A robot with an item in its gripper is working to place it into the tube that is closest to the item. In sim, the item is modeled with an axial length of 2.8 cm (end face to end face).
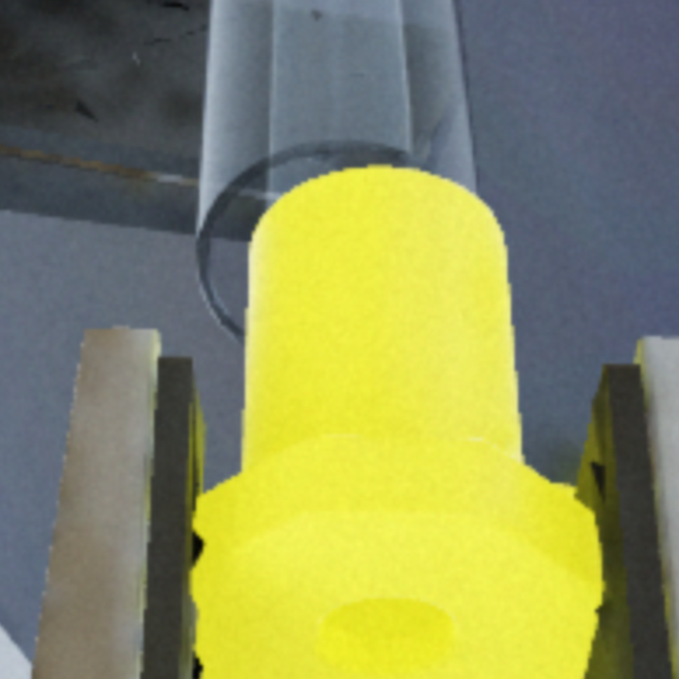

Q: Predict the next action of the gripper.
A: Tilt the item's back end 12° to the near side, pivoting on its leading end. Shift the item 2.3 mm left and 3.1 mm to the far side. Then push it straight in.

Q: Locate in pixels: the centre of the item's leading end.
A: (377, 249)

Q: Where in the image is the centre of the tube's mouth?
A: (341, 264)

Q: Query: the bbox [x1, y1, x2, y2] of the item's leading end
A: [250, 163, 504, 330]

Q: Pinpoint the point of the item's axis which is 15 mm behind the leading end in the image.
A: (382, 441)

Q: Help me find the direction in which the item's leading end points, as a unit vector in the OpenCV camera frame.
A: [-0.02, -0.75, 0.66]

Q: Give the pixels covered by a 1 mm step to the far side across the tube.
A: 12.4

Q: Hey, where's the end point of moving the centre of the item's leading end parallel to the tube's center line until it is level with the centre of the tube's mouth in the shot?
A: (376, 225)

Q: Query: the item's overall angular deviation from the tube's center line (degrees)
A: 12
